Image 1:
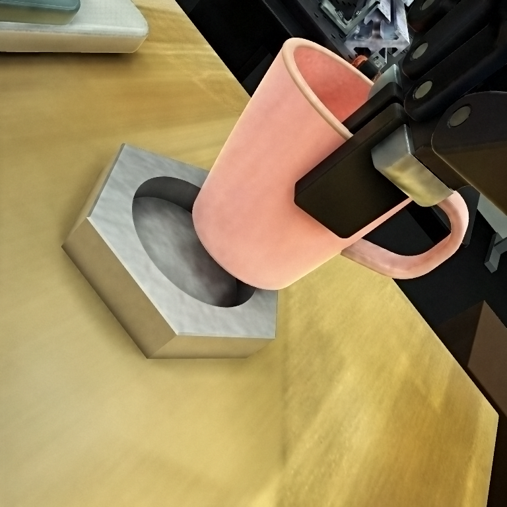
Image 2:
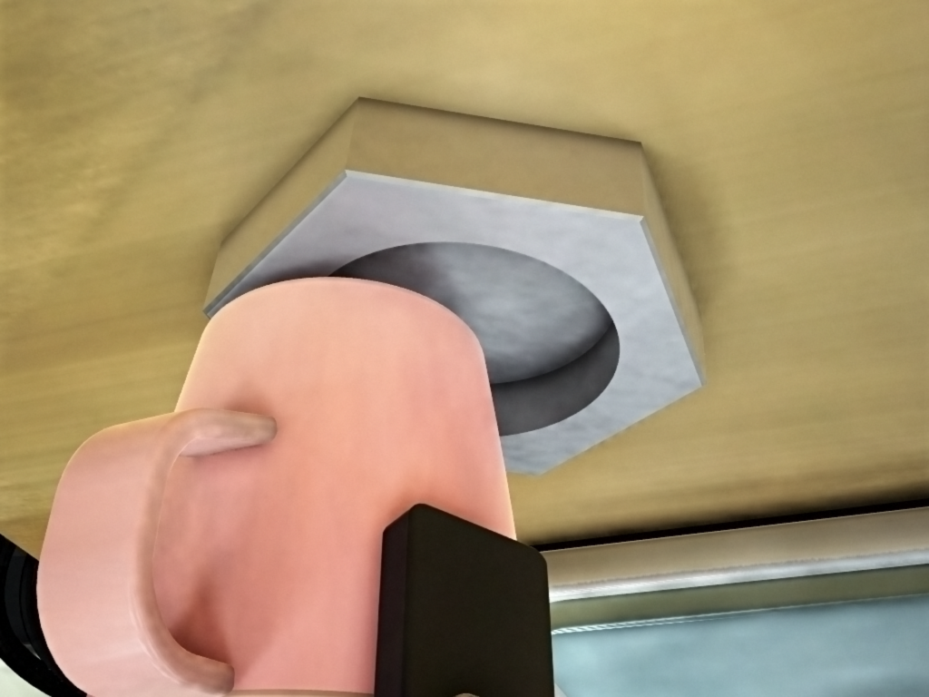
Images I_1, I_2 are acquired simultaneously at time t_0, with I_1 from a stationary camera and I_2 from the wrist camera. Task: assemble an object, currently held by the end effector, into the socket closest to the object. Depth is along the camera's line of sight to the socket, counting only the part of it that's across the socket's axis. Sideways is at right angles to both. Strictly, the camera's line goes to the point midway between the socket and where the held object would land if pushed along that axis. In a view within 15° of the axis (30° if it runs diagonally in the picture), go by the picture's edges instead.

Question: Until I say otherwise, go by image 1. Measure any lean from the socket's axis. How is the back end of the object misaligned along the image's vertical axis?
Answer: Tilted up
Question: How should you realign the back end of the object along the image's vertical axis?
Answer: Tilt it down
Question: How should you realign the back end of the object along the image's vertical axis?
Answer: Tilt it down
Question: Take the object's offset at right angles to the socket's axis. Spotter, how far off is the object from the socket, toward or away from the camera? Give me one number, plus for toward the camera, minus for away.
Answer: -16 mm
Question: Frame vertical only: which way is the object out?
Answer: Toward the bottom
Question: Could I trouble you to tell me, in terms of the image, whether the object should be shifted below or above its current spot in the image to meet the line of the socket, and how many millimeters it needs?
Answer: Above, 11 mm
